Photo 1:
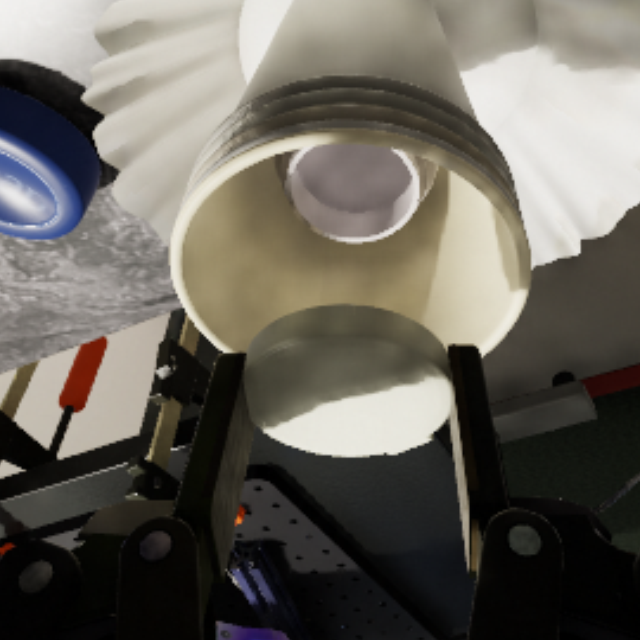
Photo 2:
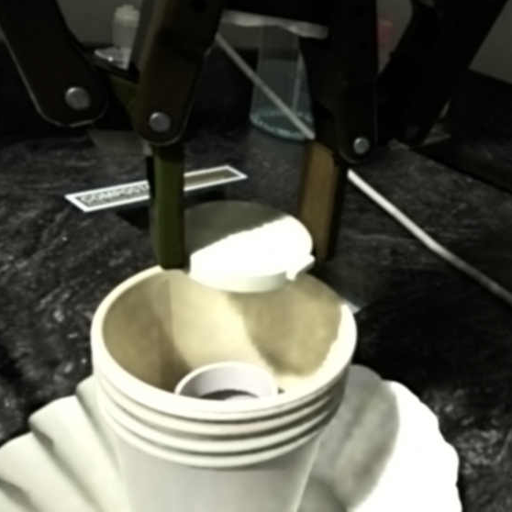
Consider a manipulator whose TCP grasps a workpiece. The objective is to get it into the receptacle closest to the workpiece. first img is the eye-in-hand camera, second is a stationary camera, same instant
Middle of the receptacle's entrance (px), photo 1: (347,282)
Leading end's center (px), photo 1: (346,370)
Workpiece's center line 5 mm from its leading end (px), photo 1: (346,391)
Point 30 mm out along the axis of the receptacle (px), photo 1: (344,385)
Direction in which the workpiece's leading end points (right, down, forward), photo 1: [0.04, -0.65, 0.75]
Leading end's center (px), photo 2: (242,252)
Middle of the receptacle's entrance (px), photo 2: (234,318)
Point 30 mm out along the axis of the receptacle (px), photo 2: (241,243)
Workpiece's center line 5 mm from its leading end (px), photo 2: (243,239)
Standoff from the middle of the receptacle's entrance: 26 mm
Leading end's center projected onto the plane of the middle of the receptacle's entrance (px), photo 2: (235,317)
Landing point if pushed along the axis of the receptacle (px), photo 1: (349,281)

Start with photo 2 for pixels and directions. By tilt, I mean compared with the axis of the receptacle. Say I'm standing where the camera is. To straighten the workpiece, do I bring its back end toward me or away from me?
Away

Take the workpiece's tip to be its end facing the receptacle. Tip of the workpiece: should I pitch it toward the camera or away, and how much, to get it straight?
Toward, 3.0°

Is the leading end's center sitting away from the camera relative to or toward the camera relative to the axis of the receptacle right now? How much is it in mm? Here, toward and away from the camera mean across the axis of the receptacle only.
0 mm

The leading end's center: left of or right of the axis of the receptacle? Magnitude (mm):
0 mm

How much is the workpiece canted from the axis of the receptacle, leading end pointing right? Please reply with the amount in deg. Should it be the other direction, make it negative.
-1.5
